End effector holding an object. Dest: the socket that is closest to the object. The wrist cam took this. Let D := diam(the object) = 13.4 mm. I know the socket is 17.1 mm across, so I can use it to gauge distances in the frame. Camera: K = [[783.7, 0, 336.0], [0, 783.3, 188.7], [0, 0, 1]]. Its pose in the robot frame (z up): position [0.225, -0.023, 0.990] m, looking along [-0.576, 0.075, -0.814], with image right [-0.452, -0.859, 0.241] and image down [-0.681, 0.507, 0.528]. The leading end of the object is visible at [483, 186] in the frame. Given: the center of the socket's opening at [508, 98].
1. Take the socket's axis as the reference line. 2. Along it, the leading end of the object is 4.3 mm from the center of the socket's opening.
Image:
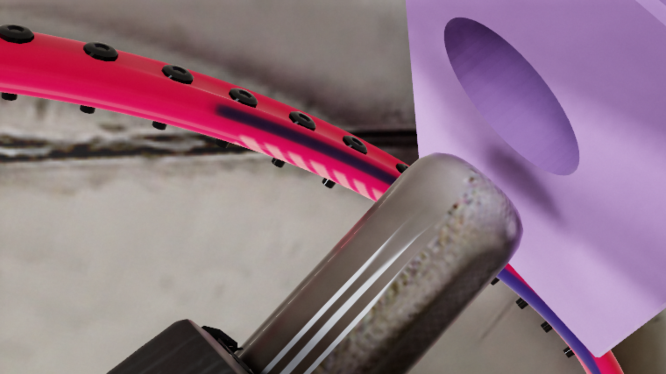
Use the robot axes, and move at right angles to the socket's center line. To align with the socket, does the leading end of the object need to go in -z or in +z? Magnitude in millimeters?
+z, 4 mm
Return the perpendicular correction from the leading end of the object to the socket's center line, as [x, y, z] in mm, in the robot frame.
[9.7, -0.9, 3.7]
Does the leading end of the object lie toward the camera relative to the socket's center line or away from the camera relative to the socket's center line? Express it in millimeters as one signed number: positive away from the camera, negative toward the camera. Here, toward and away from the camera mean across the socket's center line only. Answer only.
+9
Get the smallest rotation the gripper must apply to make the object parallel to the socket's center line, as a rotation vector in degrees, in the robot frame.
[-5, 2, -7]
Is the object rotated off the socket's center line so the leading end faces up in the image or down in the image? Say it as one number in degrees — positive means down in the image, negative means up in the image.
-8
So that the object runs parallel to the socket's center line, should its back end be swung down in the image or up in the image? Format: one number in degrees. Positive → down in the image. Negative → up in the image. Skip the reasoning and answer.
-8
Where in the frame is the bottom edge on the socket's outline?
[571, 174]
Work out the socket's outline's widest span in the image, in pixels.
196 px
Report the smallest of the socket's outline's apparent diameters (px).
70 px
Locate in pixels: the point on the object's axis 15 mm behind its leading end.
[379, 298]
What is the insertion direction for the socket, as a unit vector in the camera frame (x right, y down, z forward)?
[0.78, -0.61, 0.11]
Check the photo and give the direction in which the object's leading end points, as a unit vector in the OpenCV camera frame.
[0.68, -0.72, 0.11]
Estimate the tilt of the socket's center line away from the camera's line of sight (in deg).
70°
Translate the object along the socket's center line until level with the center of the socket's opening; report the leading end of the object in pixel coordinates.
[516, 159]
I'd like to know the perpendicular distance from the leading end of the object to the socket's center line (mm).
10 mm
